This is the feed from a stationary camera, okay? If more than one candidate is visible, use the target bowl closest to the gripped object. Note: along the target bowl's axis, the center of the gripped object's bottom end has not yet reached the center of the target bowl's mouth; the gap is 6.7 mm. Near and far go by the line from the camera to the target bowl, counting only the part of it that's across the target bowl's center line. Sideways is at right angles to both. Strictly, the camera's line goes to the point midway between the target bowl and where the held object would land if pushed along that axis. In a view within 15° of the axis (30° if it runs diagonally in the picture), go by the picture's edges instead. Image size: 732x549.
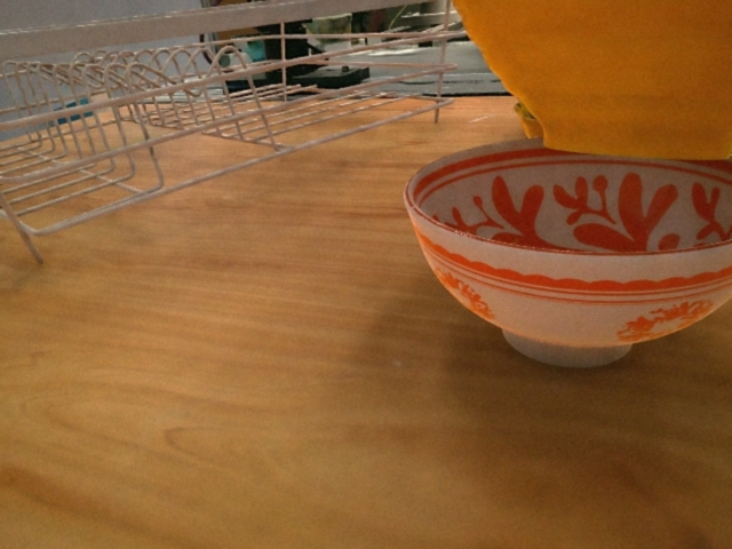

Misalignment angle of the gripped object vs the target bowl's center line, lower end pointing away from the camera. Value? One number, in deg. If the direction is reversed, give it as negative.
-12
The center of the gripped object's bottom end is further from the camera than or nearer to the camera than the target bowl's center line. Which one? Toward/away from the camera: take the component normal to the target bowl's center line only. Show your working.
Lower end at [630, 151], target bowl at [579, 180]
Gap along the axis ≈ 6.7 mm
Pushed straight in, it lands at [628, 170]
Its miss has a component of 11.6 px further from the camera
Scale that way ≈ 0.94 px/mm
Offset = 11.6 / 0.94 = 12.3 mm
Final answer: further
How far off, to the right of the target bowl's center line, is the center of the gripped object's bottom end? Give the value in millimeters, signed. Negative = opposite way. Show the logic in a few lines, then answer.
Lower end at [630, 151], target bowl at [579, 180]
Gap along the axis ≈ 6.7 mm
Pushed straight in, it lands at [628, 170]
Its miss has a component of 47.9 px to the right
Scale that way ≈ 3.26 px/mm
Offset = 47.9 / 3.26 = 14.7 mm
Final answer: +14.7
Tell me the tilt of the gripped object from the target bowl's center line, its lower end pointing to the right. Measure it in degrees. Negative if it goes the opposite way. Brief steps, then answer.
Lower end at [630, 151]
30 mm back along its center line: [648, 53]
If it were straight, that would be at [643, 54]
The difference has a component of 5.1 px to the right
At about 3.59 px/mm, that's 5.1 / 3.59 = 1.4 mm
Its back end leans asin(1.4 / 30) = 3° that way, so its lower end points to the left
Final answer: -3
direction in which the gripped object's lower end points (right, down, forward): [-0.04, 0.95, 0.30]
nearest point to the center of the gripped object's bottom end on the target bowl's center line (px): [580, 160]
